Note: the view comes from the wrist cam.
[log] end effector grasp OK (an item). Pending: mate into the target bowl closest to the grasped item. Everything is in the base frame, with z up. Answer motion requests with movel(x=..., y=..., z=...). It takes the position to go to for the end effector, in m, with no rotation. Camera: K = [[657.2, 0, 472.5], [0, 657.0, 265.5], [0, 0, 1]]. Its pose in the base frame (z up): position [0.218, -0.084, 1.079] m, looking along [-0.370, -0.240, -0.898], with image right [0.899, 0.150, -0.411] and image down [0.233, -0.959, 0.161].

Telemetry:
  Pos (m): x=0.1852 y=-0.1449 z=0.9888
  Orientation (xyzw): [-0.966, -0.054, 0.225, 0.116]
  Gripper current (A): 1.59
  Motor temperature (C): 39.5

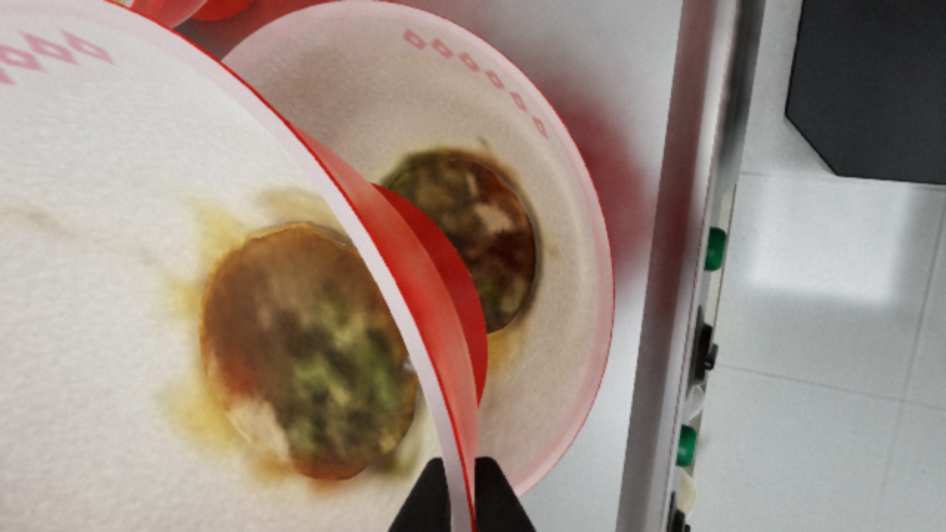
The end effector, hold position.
movel(x=0.1852, y=-0.1449, z=0.9888)
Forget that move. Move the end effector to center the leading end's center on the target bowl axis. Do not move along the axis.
movel(x=0.1815, y=-0.1286, z=0.9888)
